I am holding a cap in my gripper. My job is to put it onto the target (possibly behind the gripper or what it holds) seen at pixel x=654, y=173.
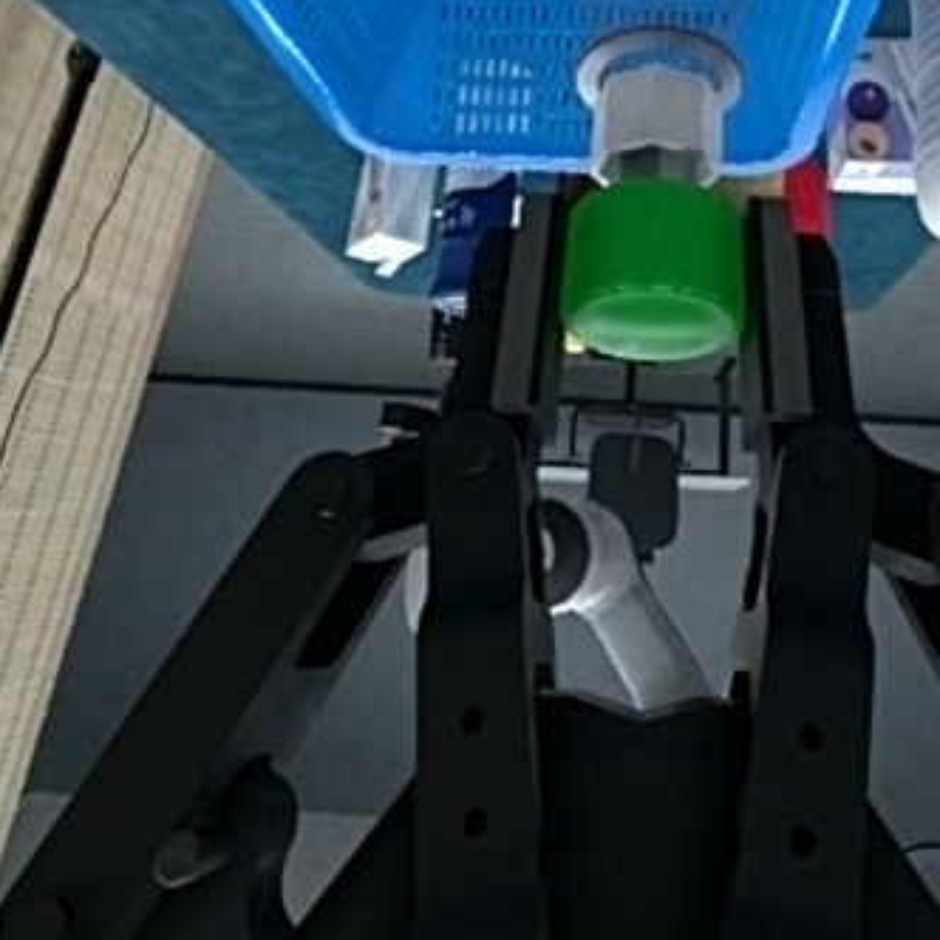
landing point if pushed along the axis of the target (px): x=658, y=154

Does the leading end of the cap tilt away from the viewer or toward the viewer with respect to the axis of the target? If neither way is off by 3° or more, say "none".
away

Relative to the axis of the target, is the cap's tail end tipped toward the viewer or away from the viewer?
toward

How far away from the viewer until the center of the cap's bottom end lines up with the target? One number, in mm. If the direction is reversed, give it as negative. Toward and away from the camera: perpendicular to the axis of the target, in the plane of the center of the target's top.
7.6

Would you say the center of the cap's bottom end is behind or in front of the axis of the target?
in front
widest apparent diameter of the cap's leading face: 175 px
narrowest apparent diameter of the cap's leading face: 93 px
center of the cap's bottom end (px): x=655, y=230
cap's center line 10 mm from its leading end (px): x=653, y=280
